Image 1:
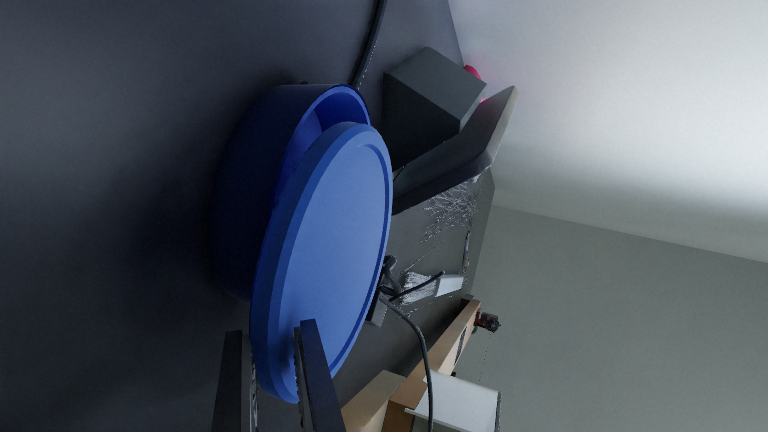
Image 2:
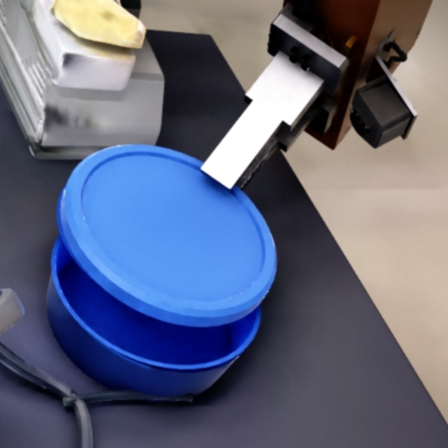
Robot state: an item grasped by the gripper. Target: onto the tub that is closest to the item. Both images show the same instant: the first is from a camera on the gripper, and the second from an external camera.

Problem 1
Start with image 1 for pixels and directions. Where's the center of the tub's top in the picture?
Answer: (330, 205)

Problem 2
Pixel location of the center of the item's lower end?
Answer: (326, 257)

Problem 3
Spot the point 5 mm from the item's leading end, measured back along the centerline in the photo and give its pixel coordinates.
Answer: (338, 260)

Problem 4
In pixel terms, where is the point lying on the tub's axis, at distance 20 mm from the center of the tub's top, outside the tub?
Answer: (378, 216)

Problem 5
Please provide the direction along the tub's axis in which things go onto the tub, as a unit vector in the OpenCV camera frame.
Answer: [-0.94, -0.22, 0.28]

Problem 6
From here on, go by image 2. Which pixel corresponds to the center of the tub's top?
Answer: (159, 281)

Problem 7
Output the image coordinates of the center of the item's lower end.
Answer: (168, 236)

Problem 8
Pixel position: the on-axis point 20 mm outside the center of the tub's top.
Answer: (175, 248)

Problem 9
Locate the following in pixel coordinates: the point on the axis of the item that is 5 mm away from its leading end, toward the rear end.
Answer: (172, 228)

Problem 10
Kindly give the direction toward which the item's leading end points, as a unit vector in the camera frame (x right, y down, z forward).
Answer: [-0.40, 0.67, 0.63]

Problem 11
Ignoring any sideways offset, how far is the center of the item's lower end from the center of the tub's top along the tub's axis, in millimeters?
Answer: 7.1 mm

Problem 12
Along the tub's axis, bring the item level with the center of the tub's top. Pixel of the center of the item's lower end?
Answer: (163, 247)

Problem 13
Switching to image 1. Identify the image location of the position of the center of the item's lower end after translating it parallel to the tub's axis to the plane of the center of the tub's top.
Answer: (309, 252)

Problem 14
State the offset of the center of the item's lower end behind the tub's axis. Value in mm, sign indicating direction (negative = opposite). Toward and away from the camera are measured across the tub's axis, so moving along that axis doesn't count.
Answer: -8.3

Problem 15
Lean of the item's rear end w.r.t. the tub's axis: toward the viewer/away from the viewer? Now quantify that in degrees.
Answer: 0°

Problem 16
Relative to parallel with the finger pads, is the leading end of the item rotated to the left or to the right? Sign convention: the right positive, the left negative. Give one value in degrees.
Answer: -55

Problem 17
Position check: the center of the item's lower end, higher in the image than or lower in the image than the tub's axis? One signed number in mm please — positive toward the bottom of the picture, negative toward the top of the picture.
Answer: 19.2

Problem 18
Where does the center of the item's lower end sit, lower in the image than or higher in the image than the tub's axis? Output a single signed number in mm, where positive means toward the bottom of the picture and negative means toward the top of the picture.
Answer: 19.2
